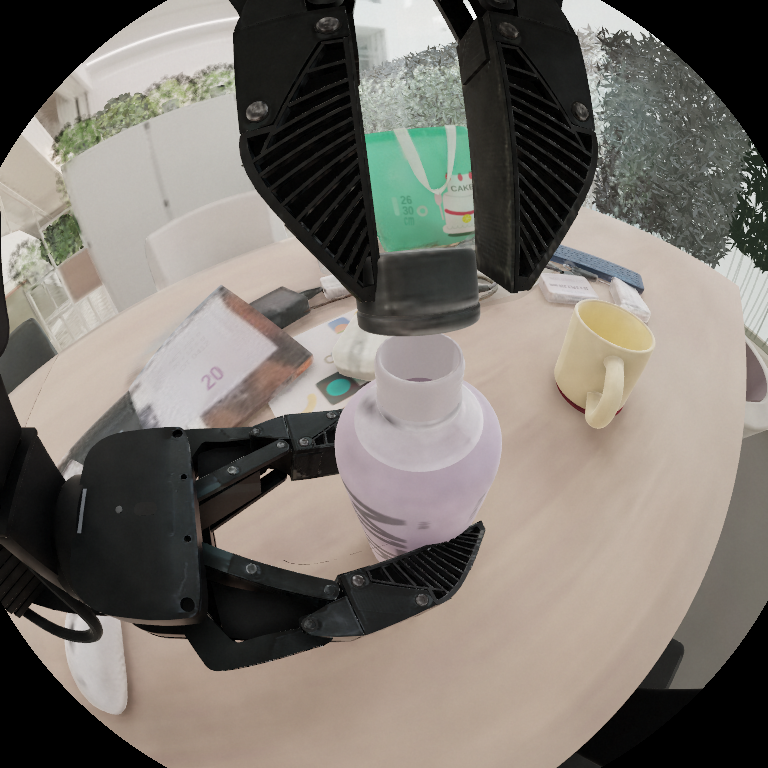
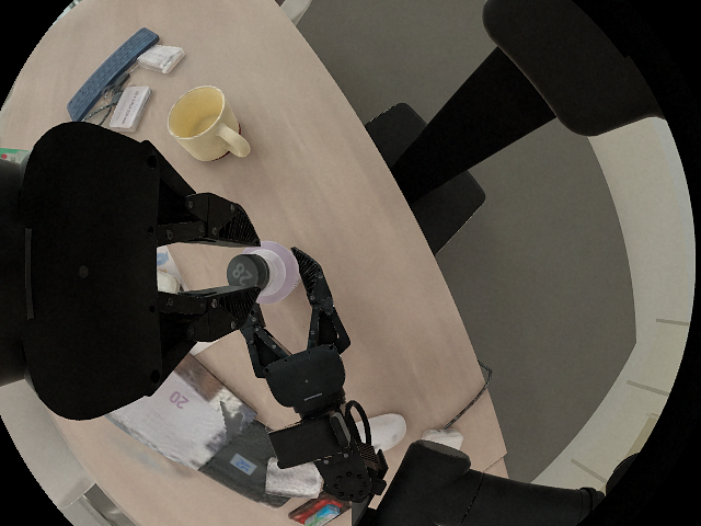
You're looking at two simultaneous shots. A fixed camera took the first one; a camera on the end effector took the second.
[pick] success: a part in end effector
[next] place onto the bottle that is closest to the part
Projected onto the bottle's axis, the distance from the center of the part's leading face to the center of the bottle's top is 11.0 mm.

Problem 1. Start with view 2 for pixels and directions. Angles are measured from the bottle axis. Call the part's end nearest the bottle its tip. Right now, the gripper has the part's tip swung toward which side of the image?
Right
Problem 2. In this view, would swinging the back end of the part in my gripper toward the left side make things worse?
Yes
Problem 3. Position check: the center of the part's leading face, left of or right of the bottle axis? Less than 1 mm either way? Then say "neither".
neither
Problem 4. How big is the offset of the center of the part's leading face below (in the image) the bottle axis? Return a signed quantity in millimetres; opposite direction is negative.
0.0
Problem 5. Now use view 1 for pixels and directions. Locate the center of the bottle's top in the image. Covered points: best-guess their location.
[419, 354]
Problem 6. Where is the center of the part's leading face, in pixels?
[419, 318]
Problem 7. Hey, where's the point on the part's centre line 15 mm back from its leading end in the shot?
[413, 259]
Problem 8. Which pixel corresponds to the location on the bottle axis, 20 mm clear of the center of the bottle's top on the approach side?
[419, 288]
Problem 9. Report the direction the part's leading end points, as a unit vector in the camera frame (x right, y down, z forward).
[0.11, 0.89, 0.43]
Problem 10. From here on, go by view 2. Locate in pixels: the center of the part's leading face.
[253, 273]
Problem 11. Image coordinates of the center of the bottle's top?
[257, 273]
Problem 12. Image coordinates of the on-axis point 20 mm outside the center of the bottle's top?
[251, 273]
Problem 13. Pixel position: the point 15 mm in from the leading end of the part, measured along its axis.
[242, 274]
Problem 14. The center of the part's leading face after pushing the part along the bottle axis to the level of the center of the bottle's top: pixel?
[256, 273]
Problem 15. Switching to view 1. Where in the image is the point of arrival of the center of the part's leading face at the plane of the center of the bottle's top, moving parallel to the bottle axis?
[419, 352]
